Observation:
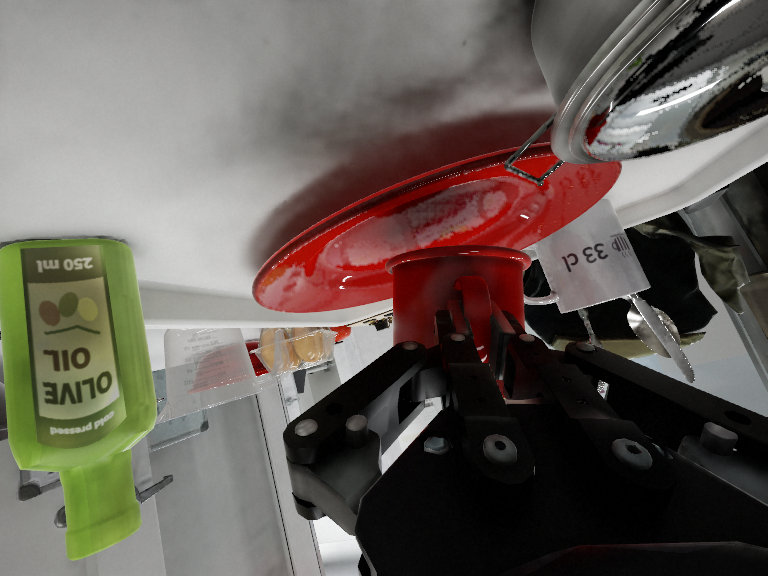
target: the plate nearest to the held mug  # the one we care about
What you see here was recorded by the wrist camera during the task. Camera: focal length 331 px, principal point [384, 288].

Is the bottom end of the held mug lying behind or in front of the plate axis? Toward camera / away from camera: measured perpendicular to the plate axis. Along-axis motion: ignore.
in front

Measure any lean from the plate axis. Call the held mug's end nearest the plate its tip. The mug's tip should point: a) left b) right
a

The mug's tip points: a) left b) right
b

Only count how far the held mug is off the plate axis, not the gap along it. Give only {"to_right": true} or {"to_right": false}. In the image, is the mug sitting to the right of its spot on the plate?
{"to_right": true}

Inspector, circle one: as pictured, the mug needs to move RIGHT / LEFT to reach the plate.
Left

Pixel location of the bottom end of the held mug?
[455, 261]

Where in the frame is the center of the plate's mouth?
[432, 257]

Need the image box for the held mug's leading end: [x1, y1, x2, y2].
[386, 244, 530, 272]

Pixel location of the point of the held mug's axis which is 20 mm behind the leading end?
[455, 291]

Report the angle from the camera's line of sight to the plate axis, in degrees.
77 deg

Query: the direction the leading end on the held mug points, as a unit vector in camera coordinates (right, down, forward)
[0.01, -0.99, 0.12]

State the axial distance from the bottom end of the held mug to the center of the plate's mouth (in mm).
15.0 mm

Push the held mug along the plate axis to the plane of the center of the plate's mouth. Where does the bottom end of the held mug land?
[447, 240]
